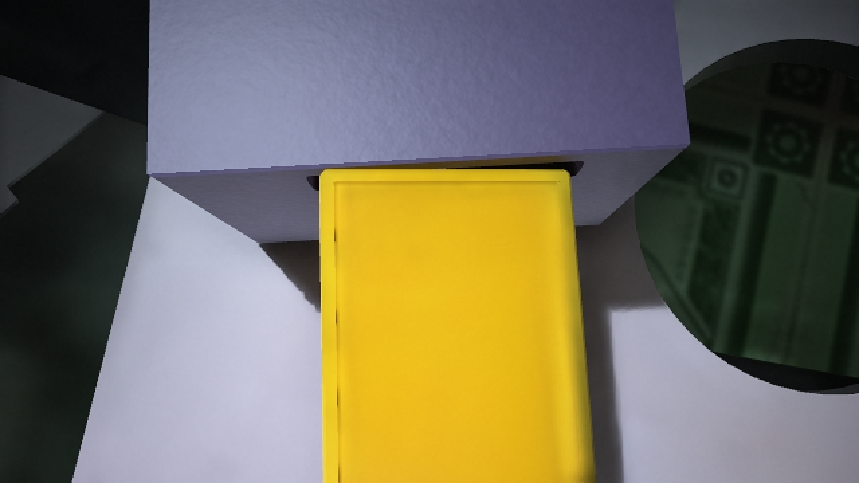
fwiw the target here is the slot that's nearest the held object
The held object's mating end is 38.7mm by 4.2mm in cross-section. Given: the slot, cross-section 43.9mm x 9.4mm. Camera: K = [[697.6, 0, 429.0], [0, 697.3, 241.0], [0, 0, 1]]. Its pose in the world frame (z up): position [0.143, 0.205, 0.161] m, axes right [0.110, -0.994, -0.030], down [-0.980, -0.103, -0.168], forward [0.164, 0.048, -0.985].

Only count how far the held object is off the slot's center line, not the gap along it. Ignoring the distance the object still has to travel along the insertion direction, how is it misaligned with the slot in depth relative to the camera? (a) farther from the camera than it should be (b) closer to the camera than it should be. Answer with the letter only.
b

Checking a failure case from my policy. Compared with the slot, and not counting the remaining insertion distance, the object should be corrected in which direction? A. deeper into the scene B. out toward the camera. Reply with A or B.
A

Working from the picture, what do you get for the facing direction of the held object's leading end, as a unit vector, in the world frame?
[0.99, 0.15, -0.01]

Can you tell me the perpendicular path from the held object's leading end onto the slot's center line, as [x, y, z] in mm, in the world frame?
[0.0, 0.1, -5.1]

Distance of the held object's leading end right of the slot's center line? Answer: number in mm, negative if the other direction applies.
0.2

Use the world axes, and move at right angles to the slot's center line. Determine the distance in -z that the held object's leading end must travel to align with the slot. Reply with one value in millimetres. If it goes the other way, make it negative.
5.1

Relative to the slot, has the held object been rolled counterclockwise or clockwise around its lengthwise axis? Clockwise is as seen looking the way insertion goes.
Clockwise

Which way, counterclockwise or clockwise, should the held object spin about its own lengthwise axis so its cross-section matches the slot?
Counterclockwise

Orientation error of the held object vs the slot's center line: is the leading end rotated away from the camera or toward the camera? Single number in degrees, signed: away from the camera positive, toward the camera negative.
1

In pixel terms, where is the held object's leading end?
(445, 169)

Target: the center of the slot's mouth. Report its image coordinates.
(444, 176)

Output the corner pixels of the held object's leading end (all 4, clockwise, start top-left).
(318, 167), (570, 163), (563, 171), (320, 175)

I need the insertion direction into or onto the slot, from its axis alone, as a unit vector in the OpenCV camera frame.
[-0.05, -0.98, 0.17]

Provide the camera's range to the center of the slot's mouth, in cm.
11.3 cm

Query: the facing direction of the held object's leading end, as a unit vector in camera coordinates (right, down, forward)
[-0.04, -0.98, 0.18]

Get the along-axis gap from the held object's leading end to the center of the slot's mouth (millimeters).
0.3 mm

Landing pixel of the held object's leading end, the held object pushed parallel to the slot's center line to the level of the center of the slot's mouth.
(445, 167)

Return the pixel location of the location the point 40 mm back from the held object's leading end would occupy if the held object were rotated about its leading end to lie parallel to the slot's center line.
(460, 436)

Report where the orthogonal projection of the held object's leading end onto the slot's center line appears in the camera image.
(444, 178)
